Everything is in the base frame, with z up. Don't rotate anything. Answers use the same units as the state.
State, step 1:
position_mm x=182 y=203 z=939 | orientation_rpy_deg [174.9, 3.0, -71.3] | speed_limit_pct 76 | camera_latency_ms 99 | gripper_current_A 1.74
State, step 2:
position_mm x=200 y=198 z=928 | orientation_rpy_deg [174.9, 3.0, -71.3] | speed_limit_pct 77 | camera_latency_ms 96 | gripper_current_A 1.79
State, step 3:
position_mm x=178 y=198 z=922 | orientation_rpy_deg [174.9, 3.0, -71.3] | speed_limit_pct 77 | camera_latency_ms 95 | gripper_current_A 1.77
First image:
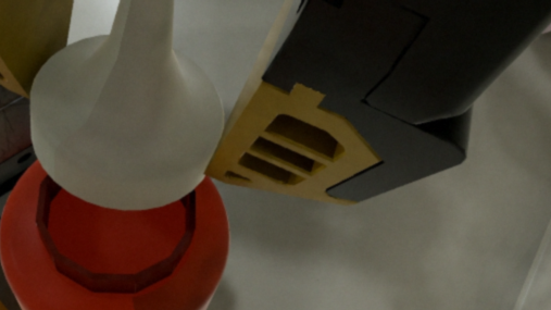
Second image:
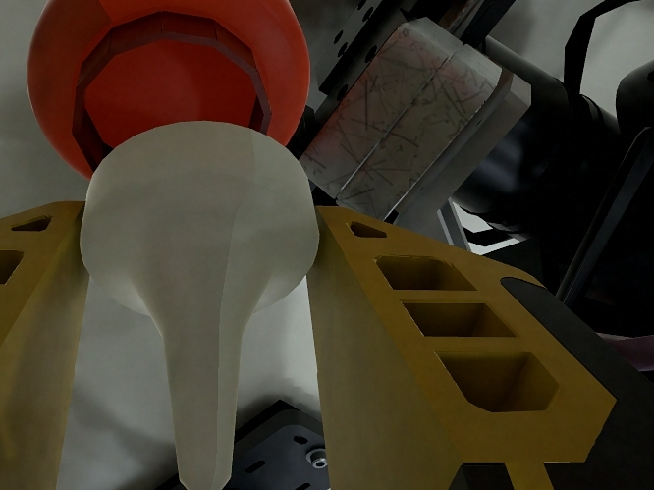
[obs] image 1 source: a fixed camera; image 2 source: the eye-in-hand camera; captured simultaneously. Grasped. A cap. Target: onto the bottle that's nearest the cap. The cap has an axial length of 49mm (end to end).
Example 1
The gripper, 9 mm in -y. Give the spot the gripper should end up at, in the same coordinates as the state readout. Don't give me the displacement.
x=178 y=189 z=922
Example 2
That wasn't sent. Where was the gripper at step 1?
x=182 y=203 z=939
